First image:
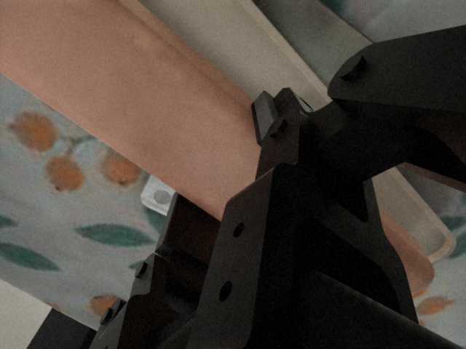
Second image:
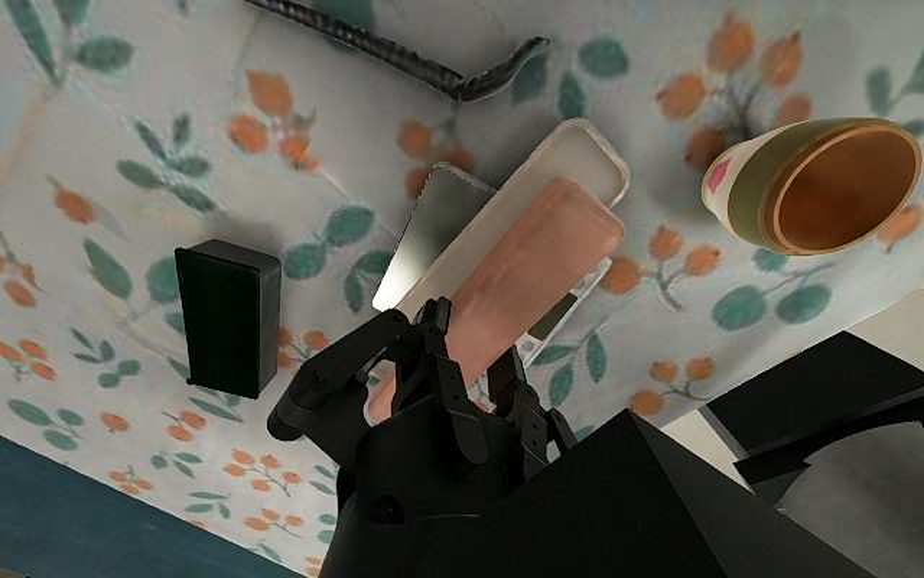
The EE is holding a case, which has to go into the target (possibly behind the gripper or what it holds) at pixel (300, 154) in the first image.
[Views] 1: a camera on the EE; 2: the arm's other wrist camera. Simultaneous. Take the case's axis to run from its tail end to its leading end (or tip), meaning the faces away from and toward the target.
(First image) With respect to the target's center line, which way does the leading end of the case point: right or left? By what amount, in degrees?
1° right

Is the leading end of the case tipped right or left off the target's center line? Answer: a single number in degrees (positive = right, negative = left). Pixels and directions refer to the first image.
1

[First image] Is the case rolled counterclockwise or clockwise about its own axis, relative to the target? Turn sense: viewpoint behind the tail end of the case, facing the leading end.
counterclockwise

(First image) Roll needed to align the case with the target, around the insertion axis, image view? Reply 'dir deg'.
cw 5

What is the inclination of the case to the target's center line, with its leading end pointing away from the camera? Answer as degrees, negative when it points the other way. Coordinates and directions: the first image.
1

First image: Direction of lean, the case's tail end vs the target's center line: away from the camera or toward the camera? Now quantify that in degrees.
1° toward

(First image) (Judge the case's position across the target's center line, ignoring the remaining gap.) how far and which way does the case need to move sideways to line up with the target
25.1 mm right

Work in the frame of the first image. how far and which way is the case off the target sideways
25.1 mm left

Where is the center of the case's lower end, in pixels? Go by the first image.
[240, 158]

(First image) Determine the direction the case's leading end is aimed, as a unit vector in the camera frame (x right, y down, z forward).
[0.06, -0.49, 0.87]

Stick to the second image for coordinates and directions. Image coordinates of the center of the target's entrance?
[470, 284]

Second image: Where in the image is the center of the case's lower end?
[472, 324]

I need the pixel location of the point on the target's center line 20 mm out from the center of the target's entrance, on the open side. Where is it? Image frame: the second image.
[470, 300]

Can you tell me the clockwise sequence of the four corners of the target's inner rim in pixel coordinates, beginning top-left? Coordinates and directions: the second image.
[576, 114], [633, 181], [403, 392], [352, 359]

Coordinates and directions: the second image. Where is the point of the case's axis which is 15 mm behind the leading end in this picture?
[471, 338]

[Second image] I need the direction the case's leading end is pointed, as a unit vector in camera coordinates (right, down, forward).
[0.06, -0.47, 0.88]

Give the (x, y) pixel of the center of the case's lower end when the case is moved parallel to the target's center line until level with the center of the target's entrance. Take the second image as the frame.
[472, 320]

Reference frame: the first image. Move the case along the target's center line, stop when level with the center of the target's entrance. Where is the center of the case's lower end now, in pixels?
[240, 154]

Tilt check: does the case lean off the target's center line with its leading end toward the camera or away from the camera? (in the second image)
toward

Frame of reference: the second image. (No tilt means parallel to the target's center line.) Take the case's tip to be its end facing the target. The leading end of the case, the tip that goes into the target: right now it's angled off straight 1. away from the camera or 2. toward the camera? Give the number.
2
